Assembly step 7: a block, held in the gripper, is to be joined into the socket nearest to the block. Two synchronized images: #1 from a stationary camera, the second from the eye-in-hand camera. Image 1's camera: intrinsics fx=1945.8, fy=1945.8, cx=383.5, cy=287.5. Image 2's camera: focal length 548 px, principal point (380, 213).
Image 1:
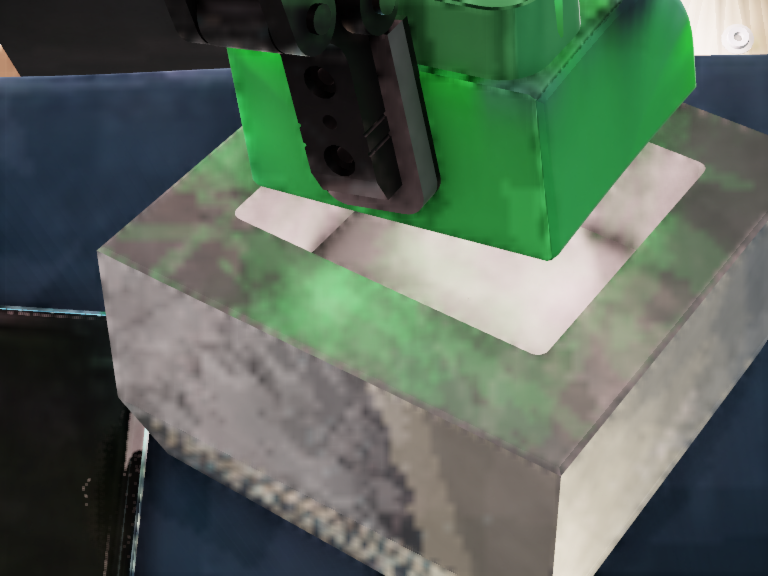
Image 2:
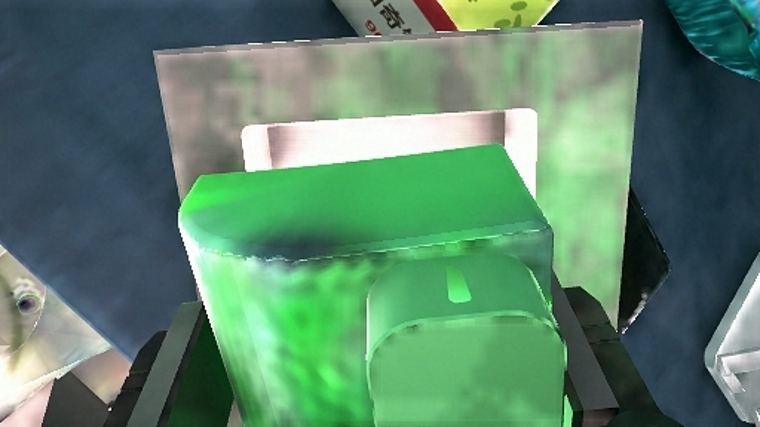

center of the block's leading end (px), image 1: (475, 136)
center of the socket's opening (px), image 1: (471, 189)
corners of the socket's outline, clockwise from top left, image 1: (227, 214), (412, 48), (709, 165), (541, 358)
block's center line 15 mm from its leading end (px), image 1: (468, 71)
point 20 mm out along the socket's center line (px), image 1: (474, 109)
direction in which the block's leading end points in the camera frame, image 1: [0.12, 0.78, 0.61]
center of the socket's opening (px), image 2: (396, 266)
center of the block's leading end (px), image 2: (369, 295)
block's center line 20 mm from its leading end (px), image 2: (368, 354)
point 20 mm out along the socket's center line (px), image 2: (401, 305)
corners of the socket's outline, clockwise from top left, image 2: (239, 126), (537, 107), (529, 384), (278, 399)
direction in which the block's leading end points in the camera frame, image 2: [-0.01, -0.45, 0.89]
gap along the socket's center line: 7.2 mm
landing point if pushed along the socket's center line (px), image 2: (369, 281)
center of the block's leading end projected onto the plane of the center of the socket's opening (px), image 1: (474, 164)

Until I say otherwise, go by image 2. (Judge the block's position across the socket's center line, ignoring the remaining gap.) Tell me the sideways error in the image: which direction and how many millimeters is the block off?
Left, 6.8 mm

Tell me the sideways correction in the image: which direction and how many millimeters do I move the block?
Right, 6.8 mm

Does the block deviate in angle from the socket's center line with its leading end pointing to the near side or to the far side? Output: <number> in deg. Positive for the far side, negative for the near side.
-8

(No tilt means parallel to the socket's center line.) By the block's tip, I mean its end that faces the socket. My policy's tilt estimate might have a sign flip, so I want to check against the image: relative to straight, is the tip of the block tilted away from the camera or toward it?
The tip is tilted toward the camera.

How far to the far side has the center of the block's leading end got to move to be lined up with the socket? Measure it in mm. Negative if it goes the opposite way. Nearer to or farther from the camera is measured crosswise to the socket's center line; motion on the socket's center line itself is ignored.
-3.7

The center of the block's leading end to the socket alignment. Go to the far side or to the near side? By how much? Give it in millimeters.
near side, 3.7 mm

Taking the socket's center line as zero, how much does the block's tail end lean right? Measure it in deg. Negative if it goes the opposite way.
-1

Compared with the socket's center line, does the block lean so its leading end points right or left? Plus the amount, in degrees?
right, 1°

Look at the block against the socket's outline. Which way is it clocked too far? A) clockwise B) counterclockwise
B
